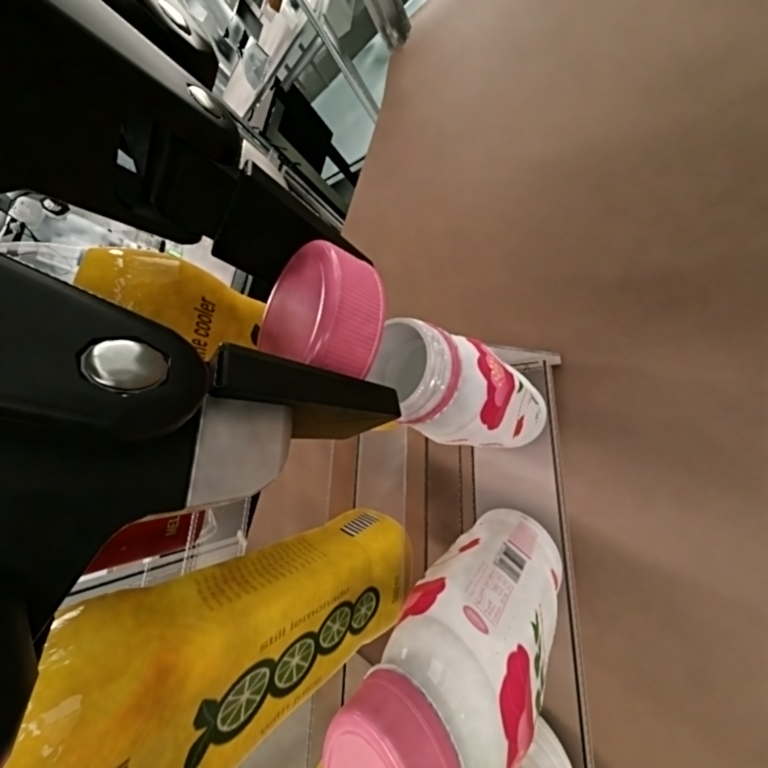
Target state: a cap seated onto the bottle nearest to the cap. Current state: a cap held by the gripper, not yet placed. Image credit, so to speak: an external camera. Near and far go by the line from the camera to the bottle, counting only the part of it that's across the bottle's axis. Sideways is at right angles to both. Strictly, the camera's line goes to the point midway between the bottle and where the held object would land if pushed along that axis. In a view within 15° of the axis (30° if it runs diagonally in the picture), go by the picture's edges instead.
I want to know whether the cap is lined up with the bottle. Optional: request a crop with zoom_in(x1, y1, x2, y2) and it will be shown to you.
zoom_in(250, 200, 490, 440)
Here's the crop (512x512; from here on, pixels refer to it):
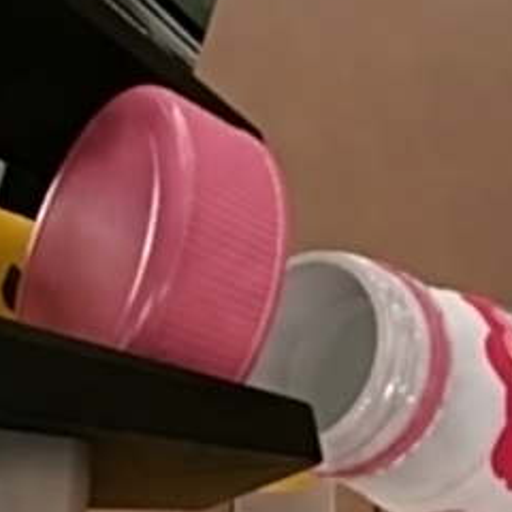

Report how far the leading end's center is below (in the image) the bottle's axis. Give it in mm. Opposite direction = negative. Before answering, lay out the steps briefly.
Leading end at (170, 294), bottle at (294, 349)
Gap along the axis ≈ 26.2 mm
Pushed straight on, it lands at (296, 346)
Its miss has a component of 3.4 px toward the top of the picture
Scale that way ≈ 6.07 px/mm
Offset = 3.4 / 6.07 = 0.6 mm
Answer: -0.6

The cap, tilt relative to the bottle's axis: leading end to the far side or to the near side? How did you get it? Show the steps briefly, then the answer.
If it were straight, the cap would be seen about 56° from end-on
It's seen about 61° from end-on
Its back end leans 61 - 56 = 5° to the far side, so its leading end points to the near side
Answer: near side

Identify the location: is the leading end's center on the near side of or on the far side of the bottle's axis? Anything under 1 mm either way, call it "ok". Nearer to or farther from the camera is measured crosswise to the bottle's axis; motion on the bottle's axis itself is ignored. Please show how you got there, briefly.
Leading end at (170, 294), bottle at (294, 349)
Gap along the axis ≈ 26.2 mm
Pushed straight on, it lands at (296, 346)
Its miss has a component of 0.5 px to the near side
Scale that way ≈ 4.58 px/mm
Offset = 0.5 / 4.58 = 0.1 mm
Answer: ok

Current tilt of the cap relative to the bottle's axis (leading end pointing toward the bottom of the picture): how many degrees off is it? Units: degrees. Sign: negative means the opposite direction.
-2

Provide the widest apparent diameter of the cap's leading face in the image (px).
341

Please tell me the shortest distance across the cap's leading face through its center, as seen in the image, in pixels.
175

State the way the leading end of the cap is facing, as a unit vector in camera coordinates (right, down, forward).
[0.69, 0.18, 0.70]

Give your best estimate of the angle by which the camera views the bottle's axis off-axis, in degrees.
41

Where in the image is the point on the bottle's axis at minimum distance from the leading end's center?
(168, 298)

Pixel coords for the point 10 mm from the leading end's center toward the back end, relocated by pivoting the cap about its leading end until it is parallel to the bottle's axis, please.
(97, 263)

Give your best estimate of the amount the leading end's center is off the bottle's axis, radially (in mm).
0.6
